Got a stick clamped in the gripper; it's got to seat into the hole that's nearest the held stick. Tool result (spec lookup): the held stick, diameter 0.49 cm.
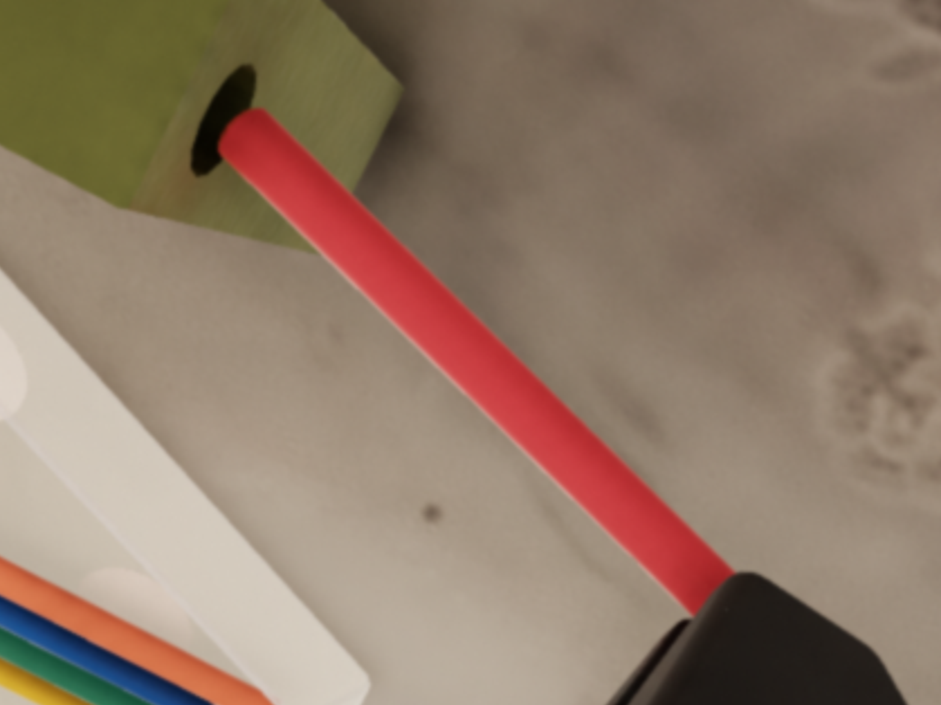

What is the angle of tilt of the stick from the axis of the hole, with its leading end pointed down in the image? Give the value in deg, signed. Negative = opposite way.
-16

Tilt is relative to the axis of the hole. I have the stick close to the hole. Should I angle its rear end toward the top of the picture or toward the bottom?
Top

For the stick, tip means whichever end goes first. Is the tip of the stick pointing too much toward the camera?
No

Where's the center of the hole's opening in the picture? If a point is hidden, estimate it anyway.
(224, 120)

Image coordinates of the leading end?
(238, 127)

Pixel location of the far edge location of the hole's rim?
(241, 130)

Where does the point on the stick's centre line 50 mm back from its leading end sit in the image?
(704, 585)

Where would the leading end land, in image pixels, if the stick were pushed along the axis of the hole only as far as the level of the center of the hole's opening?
(222, 119)
